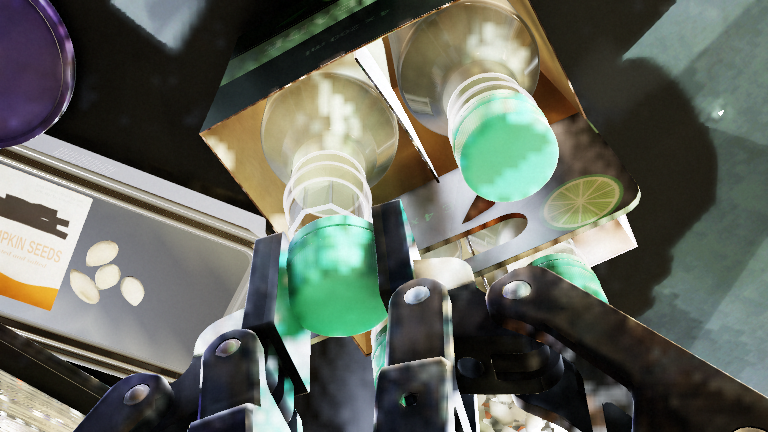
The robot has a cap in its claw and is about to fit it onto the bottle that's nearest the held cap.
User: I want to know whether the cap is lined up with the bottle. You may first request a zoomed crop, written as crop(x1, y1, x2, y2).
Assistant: crop(220, 160, 420, 360)
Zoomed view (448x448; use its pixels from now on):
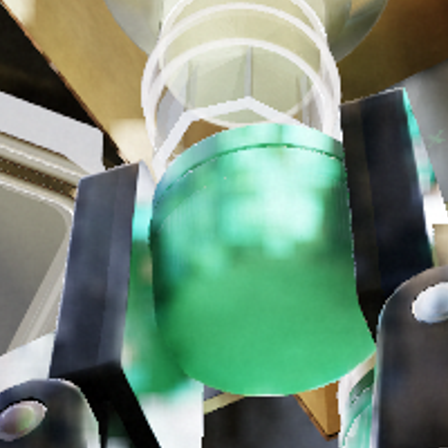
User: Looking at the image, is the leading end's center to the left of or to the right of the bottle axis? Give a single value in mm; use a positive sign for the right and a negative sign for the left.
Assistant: 3.0
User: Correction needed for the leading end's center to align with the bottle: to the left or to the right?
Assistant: Left
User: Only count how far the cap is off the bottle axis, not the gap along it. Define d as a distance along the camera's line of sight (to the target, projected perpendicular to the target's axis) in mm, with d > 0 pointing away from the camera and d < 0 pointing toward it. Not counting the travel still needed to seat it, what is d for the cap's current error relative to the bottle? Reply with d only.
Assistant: -4.2
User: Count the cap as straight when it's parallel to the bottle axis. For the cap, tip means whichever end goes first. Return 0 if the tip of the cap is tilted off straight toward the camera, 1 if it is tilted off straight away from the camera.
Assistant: 0
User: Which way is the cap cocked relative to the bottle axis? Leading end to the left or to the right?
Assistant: Left
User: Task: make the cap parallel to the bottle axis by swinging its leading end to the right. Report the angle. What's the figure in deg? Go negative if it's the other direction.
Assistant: 5
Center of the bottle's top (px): (238, 172)
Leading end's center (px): (264, 205)
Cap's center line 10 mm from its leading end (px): (271, 271)
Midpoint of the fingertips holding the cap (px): (269, 198)
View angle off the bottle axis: 32°
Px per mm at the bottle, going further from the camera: 7.1
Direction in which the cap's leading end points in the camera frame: [-0.12, -0.67, 0.73]
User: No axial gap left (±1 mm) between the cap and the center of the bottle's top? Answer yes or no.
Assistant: No
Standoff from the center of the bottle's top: 13.5 mm
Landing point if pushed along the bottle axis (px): (264, 143)
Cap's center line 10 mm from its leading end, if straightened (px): (263, 256)
